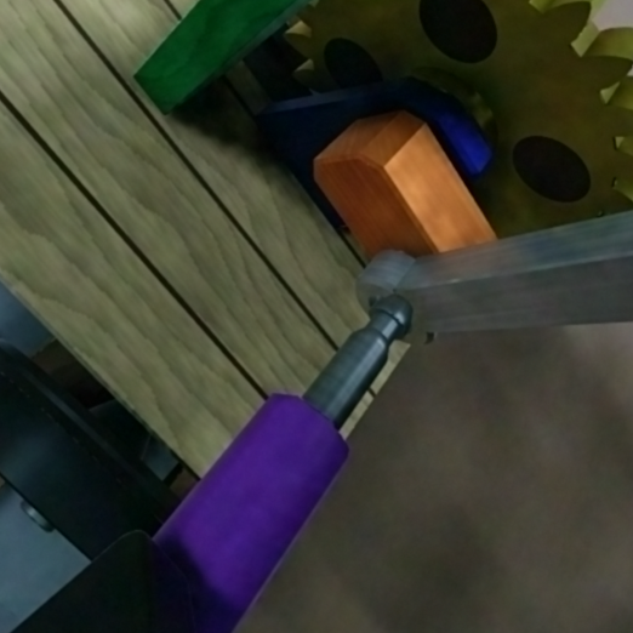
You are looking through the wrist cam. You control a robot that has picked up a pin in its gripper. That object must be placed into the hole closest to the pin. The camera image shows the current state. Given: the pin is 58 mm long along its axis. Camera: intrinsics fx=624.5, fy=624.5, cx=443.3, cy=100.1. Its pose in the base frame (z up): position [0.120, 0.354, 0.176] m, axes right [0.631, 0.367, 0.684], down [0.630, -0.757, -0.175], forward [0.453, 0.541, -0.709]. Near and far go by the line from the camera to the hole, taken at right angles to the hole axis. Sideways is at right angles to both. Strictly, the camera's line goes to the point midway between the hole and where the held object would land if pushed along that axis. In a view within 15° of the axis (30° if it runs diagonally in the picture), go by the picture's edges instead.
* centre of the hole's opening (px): (390, 314)
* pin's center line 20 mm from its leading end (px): (309, 428)
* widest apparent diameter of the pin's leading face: 38 px
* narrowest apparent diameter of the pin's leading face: 20 px
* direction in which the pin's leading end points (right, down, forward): [0.49, -0.49, 0.73]
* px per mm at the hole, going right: 6.6
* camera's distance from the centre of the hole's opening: 10.2 cm
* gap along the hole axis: 1.9 mm
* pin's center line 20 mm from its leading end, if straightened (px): (304, 433)
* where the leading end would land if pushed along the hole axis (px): (409, 293)
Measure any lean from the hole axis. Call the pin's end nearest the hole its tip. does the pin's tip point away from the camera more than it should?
yes
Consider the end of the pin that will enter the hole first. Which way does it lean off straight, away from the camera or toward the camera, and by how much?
Away from the camera, 7.5°
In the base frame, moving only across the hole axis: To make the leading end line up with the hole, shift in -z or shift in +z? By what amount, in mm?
8.6 mm -z
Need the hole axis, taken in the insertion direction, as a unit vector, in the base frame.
[0.27, 0.96, 0.02]
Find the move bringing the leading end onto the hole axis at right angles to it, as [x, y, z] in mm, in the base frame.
[4.8, -1.2, -8.6]
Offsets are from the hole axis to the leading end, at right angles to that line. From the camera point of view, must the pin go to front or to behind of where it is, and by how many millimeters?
To behind, 9.9 mm
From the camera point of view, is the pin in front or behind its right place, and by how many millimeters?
In front, 9.9 mm
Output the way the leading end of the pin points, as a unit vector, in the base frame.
[0.33, 0.94, -0.10]
